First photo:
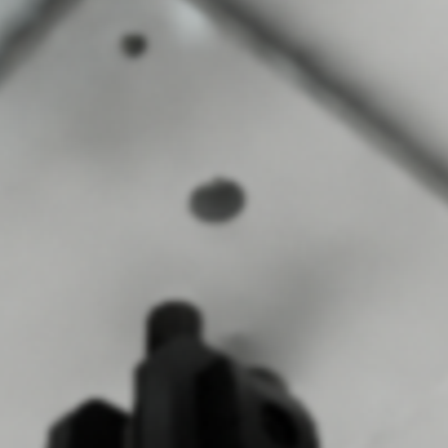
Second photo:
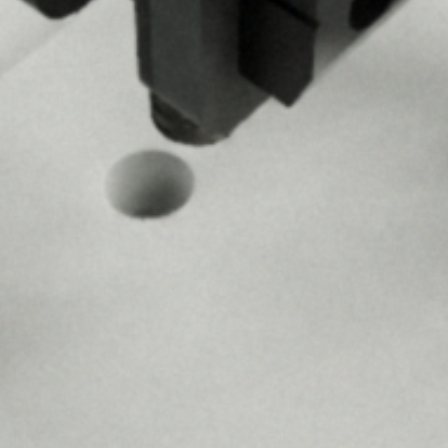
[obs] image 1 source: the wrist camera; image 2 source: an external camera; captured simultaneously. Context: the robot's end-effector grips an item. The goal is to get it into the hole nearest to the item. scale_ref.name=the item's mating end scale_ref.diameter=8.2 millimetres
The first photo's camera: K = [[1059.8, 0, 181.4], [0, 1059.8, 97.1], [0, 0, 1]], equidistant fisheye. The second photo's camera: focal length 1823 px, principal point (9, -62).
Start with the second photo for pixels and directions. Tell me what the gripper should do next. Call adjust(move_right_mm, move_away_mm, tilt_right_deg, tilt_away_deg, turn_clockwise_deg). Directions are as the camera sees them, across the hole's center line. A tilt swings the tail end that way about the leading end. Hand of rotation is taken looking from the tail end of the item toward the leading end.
adjust(-5.2, 9.0, 0, 6, 0)
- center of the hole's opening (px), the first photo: (217, 201)
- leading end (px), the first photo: (174, 317)
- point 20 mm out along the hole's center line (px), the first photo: (234, 290)
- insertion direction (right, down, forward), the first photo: [-0.10, -0.57, 0.82]
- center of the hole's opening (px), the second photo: (148, 183)
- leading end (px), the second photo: (196, 113)
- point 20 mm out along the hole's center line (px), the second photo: (133, 40)
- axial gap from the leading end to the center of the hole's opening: 19.0 mm
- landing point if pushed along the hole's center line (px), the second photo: (207, 249)
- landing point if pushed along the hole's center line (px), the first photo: (163, 232)
